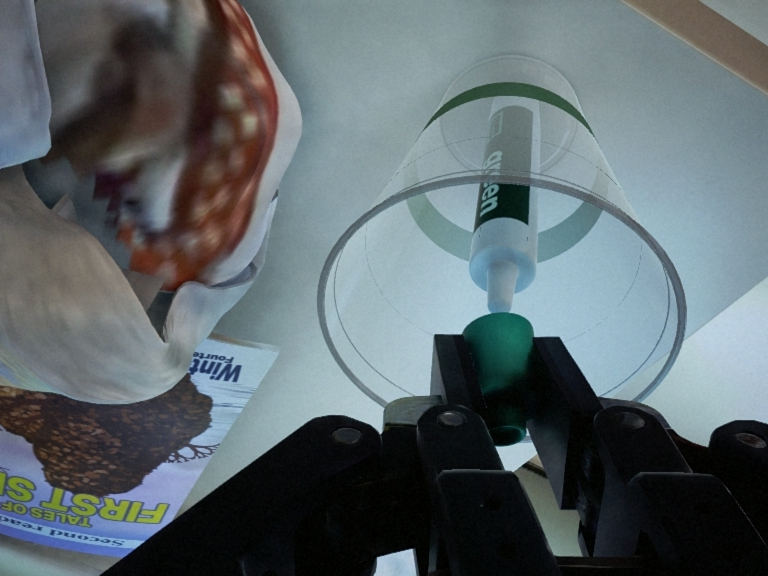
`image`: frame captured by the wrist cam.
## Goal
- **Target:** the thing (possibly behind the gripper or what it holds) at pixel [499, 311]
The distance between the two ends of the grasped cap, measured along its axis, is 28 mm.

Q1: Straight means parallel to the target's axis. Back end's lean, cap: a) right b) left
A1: a
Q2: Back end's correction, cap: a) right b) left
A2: b
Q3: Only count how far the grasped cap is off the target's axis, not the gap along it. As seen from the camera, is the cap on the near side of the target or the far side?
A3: near
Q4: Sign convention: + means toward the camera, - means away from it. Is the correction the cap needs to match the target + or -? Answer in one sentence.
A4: The correction is -.
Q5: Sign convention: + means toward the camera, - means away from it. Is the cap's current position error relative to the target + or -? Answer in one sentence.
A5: The error is +.
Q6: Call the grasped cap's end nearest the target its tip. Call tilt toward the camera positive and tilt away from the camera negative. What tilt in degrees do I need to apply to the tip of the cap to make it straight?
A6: -10°
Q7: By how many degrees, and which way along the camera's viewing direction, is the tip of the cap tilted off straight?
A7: 10° toward the camera
